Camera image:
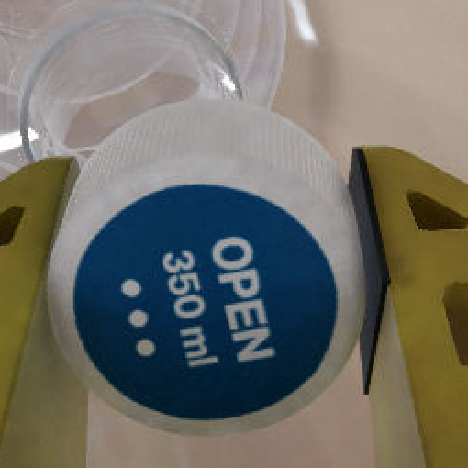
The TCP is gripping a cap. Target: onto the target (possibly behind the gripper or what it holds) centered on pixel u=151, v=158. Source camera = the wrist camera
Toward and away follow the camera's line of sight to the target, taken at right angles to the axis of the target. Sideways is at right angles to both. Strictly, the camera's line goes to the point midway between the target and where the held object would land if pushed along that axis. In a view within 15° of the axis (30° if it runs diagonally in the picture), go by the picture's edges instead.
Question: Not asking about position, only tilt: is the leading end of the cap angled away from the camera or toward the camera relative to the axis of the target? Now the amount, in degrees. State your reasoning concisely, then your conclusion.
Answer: Leading end at (211, 233)
10 mm back along its center line: (207, 281)
If it were straight, that would be at (235, 281)
The difference has a component of 10.7 px toward the camera
At about 8.81 px/mm, that's 10.7 / 8.81 = 1.2 mm
Its back end leans asin(1.2 / 10) = 7° that way, so its leading end points away from the camera
Answer: away, 7°

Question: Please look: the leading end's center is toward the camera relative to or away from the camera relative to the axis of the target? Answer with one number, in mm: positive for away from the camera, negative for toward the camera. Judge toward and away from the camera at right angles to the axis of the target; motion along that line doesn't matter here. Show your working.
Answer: Leading end at (211, 233), target at (151, 158)
Gap along the axis ≈ 20.2 mm
Pushed straight on, it lands at (174, 158)
Its miss has a component of 9.8 px away from the camera
Scale that way ≈ 7.33 px/mm
Offset = 9.8 / 7.33 = 1.3 mm
Answer: 1.3

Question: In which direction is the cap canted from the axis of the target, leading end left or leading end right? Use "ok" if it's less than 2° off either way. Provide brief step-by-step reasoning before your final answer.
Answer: Leading end at (211, 233)
10 mm back along its center line: (207, 281)
If it were straight, that would be at (235, 281)
The difference has a component of 24.7 px left
At about 10.41 px/mm, that's 24.7 / 10.41 = 2.4 mm
Its back end leans asin(2.4 / 10) = 14° that way, so its leading end points right
Answer: right

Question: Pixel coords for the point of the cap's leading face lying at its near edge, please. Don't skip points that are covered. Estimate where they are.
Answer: (156, 106)

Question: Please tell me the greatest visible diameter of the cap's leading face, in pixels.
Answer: 288 px

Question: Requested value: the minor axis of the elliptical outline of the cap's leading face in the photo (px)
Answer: 260 px

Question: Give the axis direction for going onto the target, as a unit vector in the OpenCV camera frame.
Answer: [-0.25, -0.31, 0.92]

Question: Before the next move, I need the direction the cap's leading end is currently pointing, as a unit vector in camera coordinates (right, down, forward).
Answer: [0.01, -0.29, 0.96]
